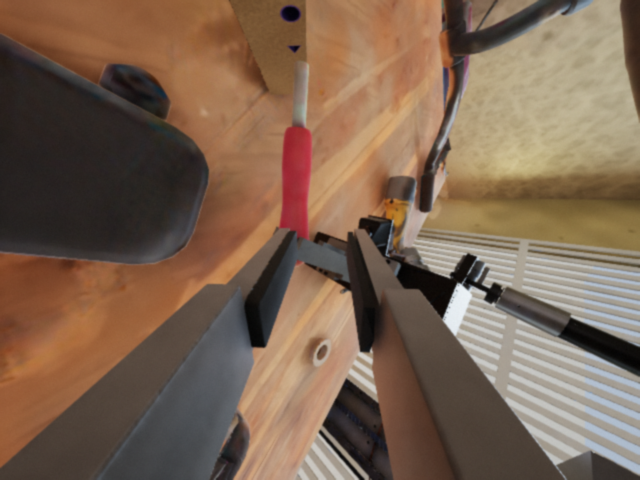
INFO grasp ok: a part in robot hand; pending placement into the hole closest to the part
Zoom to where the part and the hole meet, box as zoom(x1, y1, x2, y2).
zoom(240, 0, 400, 160)
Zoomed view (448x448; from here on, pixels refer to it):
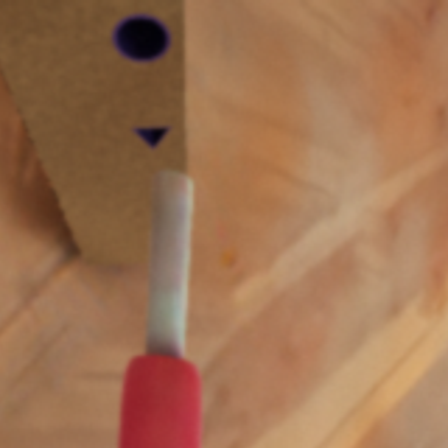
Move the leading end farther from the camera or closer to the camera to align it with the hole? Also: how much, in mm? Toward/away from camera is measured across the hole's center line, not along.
0.8 mm closer
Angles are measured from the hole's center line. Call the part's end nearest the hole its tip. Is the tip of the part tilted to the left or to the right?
The tip is tilted to the right.
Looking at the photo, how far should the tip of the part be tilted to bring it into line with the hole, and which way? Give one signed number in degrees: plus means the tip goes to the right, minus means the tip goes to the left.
-8°
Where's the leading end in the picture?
(172, 181)
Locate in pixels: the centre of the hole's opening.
(141, 39)
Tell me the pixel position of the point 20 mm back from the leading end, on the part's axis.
(167, 302)
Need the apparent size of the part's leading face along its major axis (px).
42
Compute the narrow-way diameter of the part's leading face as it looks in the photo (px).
23
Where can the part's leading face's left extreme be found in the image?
(151, 178)
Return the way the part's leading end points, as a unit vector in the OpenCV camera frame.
[0.08, -0.96, -0.27]
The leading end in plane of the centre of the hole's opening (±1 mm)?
no
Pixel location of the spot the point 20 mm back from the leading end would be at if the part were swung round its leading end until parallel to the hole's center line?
(181, 303)
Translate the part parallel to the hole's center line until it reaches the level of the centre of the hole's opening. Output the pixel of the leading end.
(162, 42)
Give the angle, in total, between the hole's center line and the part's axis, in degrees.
8
